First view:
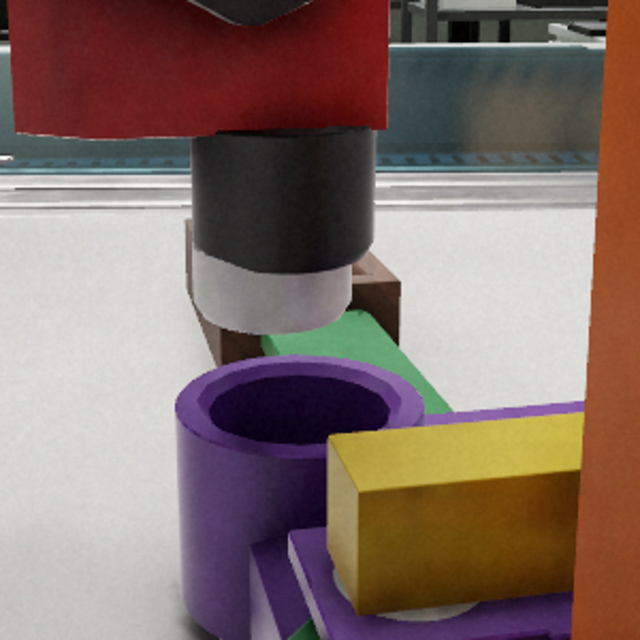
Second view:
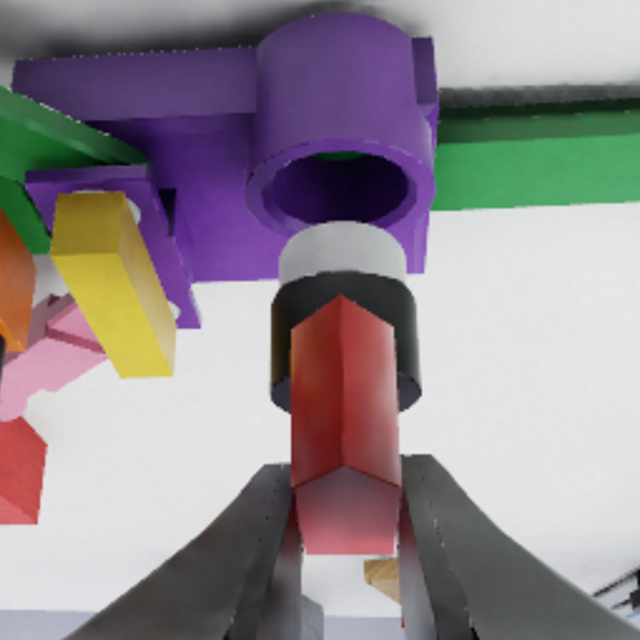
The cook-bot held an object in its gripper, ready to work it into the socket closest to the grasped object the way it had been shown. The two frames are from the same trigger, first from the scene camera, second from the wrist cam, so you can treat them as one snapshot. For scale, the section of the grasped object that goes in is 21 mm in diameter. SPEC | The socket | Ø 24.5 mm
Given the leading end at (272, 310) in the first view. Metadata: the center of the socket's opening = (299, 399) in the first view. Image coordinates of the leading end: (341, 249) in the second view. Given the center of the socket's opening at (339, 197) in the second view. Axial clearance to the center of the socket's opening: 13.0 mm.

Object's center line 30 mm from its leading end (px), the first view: (271, 87)
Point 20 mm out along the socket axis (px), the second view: (342, 296)
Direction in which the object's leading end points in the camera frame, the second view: [0.01, -0.88, 0.47]
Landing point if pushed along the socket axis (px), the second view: (339, 185)
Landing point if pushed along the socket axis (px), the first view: (273, 401)
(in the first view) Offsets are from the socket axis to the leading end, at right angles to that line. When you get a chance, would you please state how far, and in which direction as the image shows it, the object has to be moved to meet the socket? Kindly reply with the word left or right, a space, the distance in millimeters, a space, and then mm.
right 3.6 mm
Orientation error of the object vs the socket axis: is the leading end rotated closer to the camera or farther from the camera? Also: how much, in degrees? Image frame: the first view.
0 degrees
